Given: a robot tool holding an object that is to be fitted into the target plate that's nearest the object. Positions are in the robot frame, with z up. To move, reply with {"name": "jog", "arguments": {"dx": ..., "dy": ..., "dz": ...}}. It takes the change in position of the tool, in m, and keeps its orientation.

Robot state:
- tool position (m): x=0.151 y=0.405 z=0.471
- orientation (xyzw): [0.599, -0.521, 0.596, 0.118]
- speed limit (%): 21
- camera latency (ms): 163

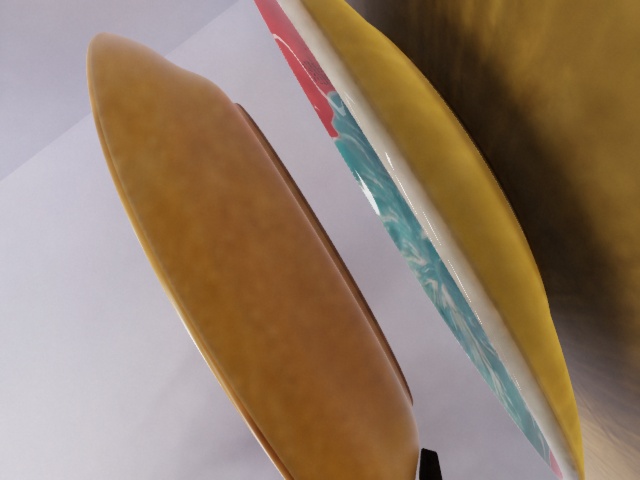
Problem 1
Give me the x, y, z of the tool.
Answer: x=0.151 y=0.405 z=0.471
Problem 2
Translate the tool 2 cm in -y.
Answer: {"name": "jog", "arguments": {"dx": 0.000, "dy": -0.020, "dz": 0.000}}
